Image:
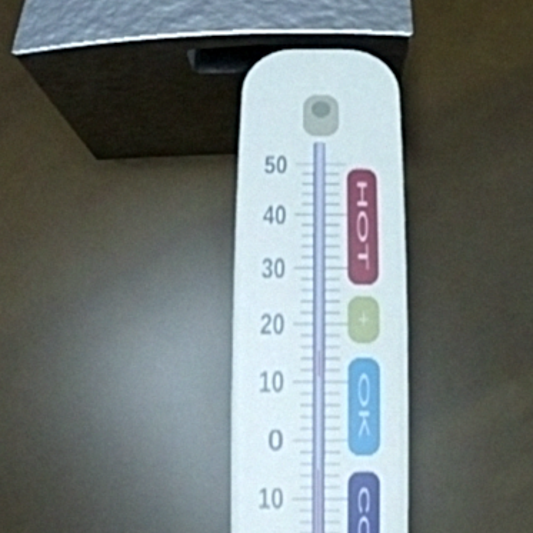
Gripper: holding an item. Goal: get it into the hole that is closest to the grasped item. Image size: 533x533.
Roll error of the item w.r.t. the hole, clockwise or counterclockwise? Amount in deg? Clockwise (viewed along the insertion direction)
0 degrees
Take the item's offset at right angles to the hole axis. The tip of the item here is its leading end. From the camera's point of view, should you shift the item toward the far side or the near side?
The far side
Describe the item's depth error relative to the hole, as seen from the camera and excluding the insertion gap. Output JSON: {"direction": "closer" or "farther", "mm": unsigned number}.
{"direction": "closer", "mm": 4.6}
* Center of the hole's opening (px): (263, 58)
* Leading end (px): (320, 58)
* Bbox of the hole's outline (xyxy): [187, 44, 339, 73]
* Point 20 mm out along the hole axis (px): (259, 139)
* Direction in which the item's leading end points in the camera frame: [0.00, -0.99, 0.12]
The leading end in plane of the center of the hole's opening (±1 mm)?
No
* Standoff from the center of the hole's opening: 2.8 mm
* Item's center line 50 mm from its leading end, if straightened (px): (318, 293)
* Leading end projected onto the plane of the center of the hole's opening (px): (320, 48)
